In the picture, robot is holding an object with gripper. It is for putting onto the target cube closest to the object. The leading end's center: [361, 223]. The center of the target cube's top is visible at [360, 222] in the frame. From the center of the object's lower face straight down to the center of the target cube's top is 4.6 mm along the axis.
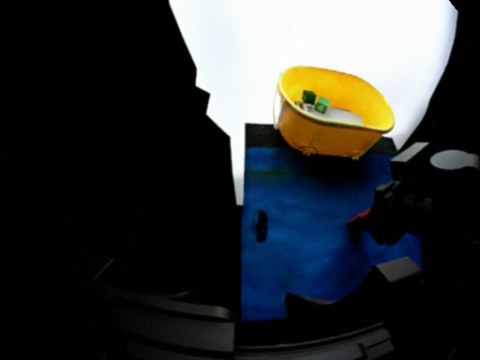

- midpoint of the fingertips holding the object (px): [363, 219]
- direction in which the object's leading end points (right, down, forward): [0.05, 0.49, 0.87]
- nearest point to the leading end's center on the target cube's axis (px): [361, 222]
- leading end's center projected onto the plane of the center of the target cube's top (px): [360, 223]
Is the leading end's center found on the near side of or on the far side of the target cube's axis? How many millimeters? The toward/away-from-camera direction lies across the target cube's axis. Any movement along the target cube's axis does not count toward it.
Hard to tell from this view: probably between 11.0 mm to the near side and 1.0 mm to the far side. I'd look again from closer, or from another side.
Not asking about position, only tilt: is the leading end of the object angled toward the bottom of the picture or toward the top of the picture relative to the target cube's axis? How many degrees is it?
Hard to tell from this view: somewhere between 2 degrees up and 27 degrees down. A closer look or another angle would help.
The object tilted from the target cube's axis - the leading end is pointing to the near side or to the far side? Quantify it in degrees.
Can't tell exactly from this view: somewhere between 23 degrees to the near side and 6 degrees to the far side. I'd look again from closer, or from another side.
